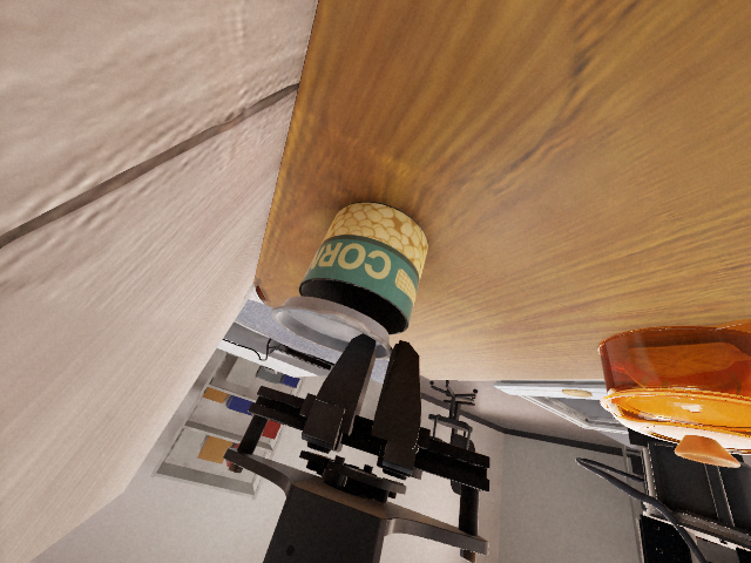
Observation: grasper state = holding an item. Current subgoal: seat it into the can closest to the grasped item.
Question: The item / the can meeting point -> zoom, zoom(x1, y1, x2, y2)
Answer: zoom(230, 210, 430, 410)
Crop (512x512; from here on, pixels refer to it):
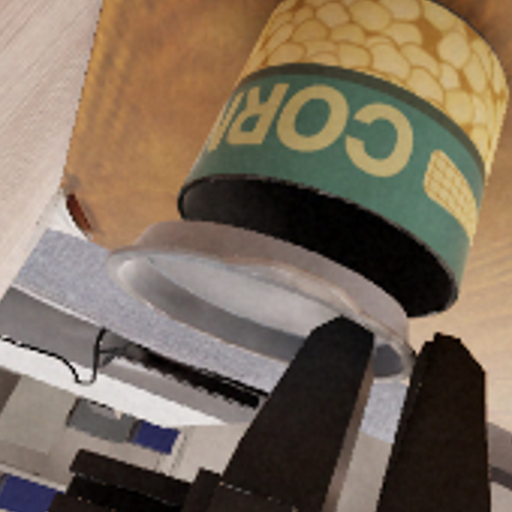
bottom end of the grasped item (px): (275, 288)
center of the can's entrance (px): (315, 257)
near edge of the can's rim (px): (340, 200)
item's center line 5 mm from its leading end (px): (267, 309)
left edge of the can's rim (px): (182, 206)
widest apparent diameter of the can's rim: 285 px
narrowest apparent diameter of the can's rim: 105 px
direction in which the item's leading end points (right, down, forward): [0.28, -0.84, 0.46]
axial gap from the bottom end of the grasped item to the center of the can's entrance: 10.0 mm
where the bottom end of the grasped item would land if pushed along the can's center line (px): (292, 247)
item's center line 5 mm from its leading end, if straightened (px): (266, 309)

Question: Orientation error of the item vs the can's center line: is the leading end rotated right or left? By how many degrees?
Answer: 1 deg left

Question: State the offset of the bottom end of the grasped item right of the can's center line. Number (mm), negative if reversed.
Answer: -5.6

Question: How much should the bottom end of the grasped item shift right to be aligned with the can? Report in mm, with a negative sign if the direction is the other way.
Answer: 5.6
